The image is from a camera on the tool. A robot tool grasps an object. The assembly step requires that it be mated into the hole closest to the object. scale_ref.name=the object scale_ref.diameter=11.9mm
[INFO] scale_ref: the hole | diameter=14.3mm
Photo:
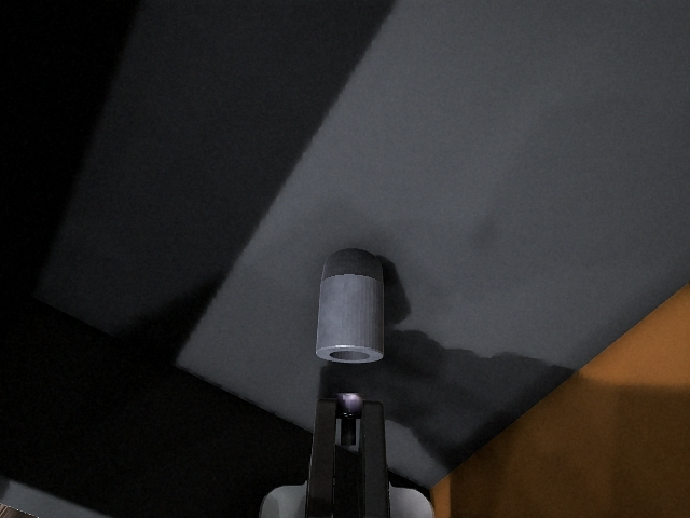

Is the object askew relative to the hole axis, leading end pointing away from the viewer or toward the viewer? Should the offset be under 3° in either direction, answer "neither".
toward
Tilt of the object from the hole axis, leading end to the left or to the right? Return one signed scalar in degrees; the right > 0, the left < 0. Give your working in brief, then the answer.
Leading end at [349, 393]
10 mm back along its center line: [348, 425]
If it were straight, that would be at [348, 424]
The difference has a component of 0.5 px to the right
At about 3.0 px/mm, that's 0.5 / 3.0 = 0.2 mm
Its back end leans asin(0.2 / 10) = 1° that way, so its leading end points to the left
So: -1
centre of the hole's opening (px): [349, 355]
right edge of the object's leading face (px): [366, 394]
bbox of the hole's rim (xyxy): [329, 350, 370, 360]
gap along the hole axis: 12.4 mm
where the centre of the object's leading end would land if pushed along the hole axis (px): [350, 357]
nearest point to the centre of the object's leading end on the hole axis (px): [348, 392]
